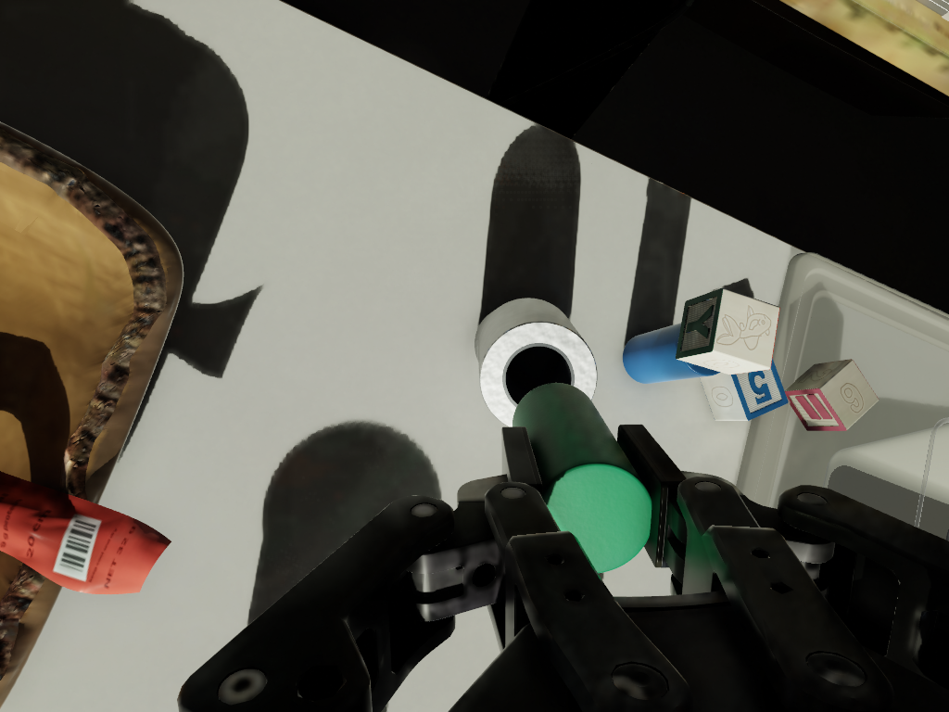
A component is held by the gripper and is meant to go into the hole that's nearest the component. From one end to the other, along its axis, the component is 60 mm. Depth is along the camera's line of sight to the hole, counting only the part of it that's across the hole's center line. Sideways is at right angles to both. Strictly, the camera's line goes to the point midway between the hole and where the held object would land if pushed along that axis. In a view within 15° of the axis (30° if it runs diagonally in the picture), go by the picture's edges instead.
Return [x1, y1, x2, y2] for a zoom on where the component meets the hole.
[370, 270, 700, 600]
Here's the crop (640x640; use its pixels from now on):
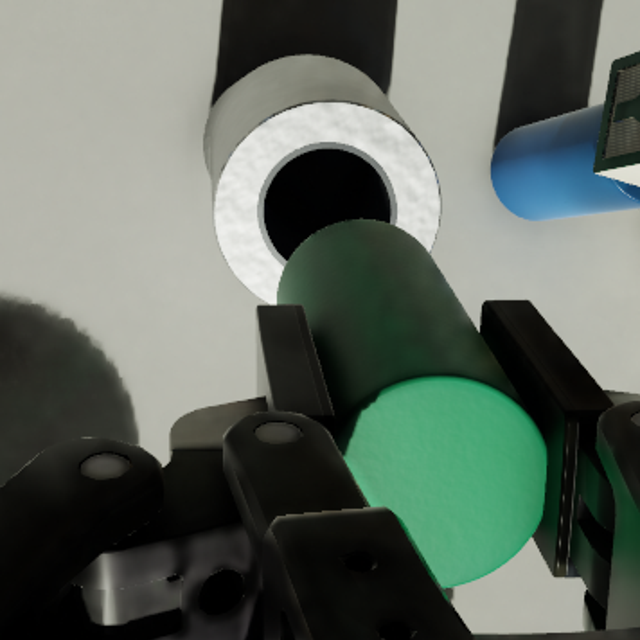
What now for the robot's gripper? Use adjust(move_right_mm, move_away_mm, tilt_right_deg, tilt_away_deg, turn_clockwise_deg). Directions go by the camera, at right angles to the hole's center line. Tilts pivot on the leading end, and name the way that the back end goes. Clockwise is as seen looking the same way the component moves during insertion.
adjust(-0.2, 7.4, -1, 1, 0)
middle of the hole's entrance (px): (327, 212)
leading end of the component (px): (359, 299)
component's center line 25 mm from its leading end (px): (383, 359)
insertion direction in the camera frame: [-0.01, -0.27, 0.96]
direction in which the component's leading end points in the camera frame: [-0.02, -0.25, 0.97]
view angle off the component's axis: 22°
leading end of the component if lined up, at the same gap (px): (371, 337)
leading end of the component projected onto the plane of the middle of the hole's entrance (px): (317, 183)
